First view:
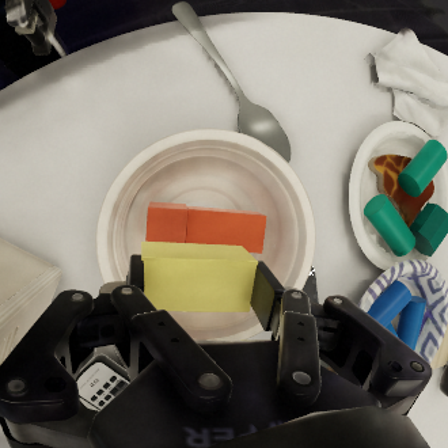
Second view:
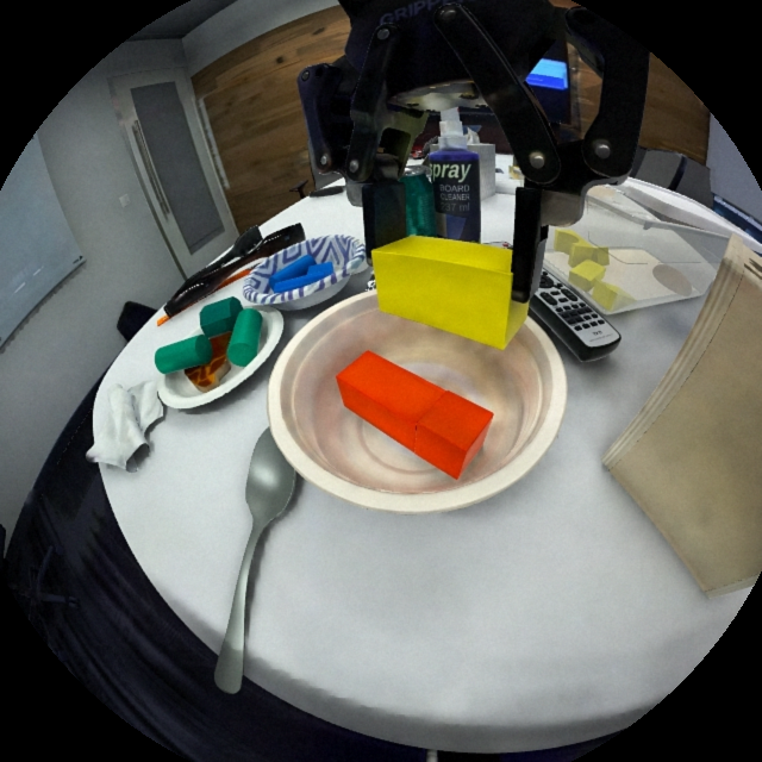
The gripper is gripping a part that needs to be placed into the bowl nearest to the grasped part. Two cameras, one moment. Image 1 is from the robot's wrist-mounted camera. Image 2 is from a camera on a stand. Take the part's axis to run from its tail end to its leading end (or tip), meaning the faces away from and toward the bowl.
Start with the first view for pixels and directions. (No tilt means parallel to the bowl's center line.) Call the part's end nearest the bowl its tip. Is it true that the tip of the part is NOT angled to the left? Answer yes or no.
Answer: no
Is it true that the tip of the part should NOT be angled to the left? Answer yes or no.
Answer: yes
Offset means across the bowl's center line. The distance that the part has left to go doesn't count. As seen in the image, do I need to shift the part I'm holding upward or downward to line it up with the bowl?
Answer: upward
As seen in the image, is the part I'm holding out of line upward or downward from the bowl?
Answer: downward
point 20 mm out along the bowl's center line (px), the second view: (410, 326)
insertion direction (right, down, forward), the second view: [0.14, 0.67, 0.73]
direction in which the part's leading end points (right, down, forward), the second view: [0.12, 0.76, 0.64]
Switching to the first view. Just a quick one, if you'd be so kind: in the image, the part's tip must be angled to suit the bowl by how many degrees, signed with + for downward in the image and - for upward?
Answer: +6.6°
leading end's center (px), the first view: (190, 267)
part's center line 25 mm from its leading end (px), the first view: (197, 283)
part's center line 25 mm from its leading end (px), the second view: (451, 258)
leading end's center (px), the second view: (452, 313)
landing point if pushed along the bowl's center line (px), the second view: (451, 358)
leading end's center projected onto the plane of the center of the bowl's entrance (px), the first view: (186, 257)
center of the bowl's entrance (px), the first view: (211, 244)
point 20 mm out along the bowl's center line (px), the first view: (216, 249)
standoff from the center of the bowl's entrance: 26.9 mm
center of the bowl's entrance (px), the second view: (413, 358)
